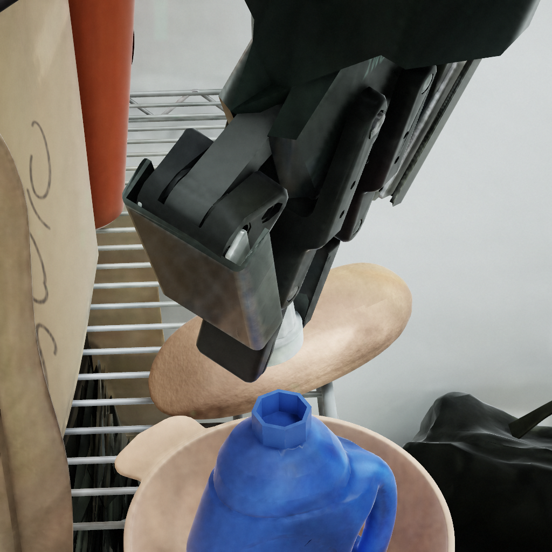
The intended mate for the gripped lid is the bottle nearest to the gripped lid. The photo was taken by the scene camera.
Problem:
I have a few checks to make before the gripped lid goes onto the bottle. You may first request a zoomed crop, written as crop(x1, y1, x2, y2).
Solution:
crop(180, 270, 360, 450)
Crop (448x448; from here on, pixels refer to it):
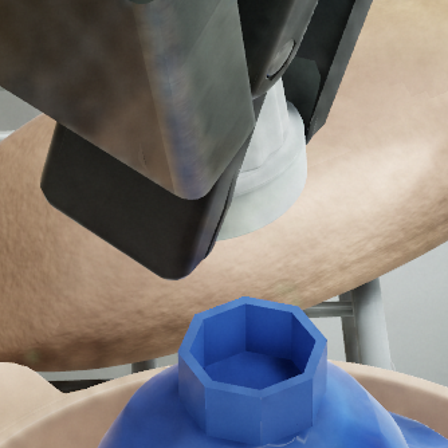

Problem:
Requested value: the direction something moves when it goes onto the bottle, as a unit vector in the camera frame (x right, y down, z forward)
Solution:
[0.01, 0.82, 0.57]

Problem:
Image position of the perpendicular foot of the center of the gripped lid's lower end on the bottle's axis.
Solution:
(251, 179)

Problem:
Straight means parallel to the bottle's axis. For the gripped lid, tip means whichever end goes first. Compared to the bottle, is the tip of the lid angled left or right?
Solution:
Right.

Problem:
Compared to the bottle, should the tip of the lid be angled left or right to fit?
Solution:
Left.

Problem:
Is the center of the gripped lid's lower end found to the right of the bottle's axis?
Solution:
No

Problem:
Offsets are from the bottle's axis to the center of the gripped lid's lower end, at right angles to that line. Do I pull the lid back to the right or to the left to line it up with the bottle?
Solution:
right

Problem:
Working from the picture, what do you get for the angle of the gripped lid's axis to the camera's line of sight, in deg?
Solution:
51

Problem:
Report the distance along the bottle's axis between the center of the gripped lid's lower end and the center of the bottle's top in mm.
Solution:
27.8 mm

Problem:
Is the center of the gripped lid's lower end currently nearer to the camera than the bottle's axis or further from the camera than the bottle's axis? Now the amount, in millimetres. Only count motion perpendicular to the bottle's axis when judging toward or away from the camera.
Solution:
0.1 mm further

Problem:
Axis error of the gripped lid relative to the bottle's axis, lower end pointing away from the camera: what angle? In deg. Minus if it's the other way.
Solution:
+1

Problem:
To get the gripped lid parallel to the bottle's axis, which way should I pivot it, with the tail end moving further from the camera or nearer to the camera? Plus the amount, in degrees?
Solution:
1° further

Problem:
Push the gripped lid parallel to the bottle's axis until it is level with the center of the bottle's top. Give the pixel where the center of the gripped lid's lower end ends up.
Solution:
(214, 346)

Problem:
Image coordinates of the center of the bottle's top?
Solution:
(253, 346)

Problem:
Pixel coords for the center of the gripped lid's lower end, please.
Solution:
(211, 179)

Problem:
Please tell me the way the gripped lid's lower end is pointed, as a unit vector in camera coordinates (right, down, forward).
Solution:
[0.12, 0.81, 0.58]

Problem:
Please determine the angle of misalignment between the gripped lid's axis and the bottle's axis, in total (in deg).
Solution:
6
